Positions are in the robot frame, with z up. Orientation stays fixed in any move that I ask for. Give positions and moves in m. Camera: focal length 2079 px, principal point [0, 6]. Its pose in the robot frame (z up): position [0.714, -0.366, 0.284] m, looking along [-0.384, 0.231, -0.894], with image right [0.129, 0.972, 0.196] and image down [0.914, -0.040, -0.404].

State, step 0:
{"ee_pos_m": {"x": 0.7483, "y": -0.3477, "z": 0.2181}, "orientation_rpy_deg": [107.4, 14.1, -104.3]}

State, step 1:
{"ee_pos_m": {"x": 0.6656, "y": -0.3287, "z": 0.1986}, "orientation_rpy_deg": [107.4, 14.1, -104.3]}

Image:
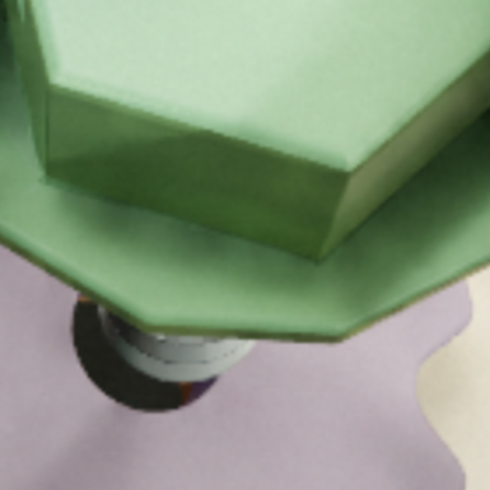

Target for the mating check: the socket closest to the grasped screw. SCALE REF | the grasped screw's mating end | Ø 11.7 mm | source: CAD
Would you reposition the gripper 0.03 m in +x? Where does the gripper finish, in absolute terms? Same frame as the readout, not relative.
{"x": 0.6956, "y": -0.3287, "z": 0.1986}
